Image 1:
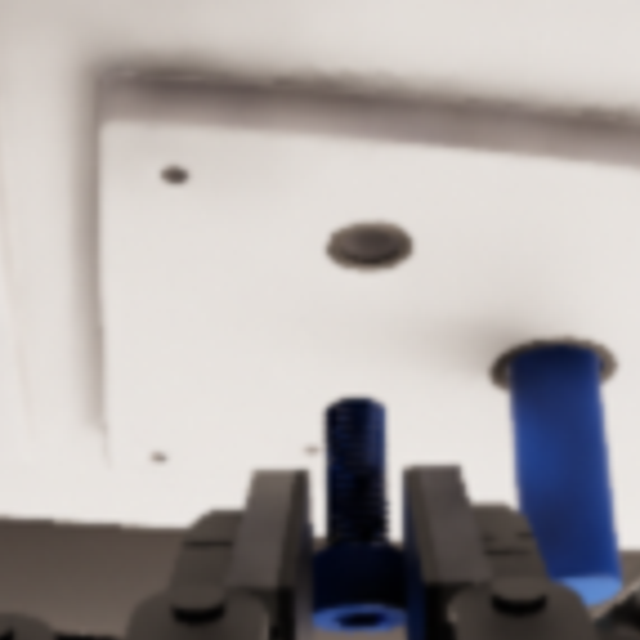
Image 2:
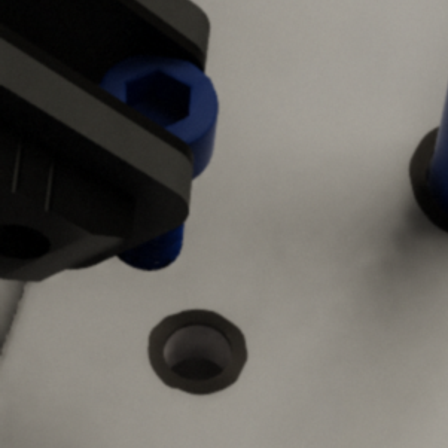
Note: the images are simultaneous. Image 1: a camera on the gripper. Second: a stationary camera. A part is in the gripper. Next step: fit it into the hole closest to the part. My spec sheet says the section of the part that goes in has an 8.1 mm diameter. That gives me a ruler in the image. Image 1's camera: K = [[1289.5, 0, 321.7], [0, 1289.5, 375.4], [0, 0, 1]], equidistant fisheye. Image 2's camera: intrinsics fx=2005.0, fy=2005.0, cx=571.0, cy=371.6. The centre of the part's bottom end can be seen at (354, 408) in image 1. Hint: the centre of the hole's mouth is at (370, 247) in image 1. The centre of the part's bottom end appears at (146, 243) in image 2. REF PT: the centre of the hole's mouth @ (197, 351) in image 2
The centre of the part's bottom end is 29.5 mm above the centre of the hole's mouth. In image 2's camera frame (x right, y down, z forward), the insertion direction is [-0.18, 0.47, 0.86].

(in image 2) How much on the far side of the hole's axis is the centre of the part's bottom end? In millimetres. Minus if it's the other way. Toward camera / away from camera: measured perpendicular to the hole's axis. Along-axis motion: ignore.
-2
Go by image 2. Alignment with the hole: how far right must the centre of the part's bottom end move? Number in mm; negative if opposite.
6
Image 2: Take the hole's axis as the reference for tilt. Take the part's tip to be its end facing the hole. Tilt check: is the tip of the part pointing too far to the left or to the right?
left
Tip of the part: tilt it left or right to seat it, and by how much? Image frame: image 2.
Right by 2.6°
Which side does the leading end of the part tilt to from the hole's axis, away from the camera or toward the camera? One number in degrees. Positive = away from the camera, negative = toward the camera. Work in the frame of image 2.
-0.7
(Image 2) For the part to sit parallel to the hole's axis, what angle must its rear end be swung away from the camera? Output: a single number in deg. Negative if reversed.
-0.7
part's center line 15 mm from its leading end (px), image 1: (357, 517)
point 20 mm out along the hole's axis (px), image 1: (372, 367)
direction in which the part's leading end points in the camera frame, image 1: [-0.01, -0.90, 0.44]
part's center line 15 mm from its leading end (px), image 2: (152, 171)
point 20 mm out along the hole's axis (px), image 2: (200, 272)
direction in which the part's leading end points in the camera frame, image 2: [-0.22, 0.48, 0.85]
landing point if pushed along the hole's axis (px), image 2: (148, 363)
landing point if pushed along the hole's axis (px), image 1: (352, 223)
